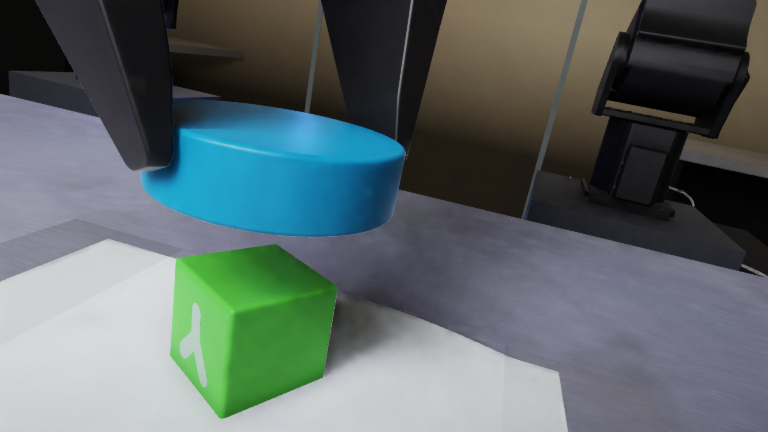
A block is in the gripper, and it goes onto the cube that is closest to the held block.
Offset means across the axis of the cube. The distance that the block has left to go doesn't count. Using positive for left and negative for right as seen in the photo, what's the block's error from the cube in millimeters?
-1.5 mm

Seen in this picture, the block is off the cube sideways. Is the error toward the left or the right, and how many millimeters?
Toward the right, 1.5 mm

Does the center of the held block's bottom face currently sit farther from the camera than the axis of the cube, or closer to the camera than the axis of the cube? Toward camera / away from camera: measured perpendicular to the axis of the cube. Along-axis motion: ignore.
Closer

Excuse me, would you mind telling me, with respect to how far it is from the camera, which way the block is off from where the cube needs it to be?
Too near the camera

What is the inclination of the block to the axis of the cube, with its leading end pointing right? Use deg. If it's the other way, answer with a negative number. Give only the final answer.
-0.7

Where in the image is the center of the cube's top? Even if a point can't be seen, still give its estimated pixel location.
[257, 271]

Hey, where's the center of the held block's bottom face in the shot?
[274, 192]

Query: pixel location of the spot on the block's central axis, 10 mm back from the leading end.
[280, 146]

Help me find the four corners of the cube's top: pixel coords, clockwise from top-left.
[173, 256], [276, 242], [341, 286], [231, 312]

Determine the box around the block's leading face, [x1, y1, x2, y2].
[140, 159, 392, 238]

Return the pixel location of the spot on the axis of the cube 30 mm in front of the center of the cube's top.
[272, 141]

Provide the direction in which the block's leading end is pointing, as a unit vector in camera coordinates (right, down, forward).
[-0.19, 0.94, 0.30]

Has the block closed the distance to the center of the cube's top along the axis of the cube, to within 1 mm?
No

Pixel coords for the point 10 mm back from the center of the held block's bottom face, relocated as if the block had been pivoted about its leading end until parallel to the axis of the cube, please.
[279, 146]

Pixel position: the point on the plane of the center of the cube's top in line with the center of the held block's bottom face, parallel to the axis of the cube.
[264, 275]
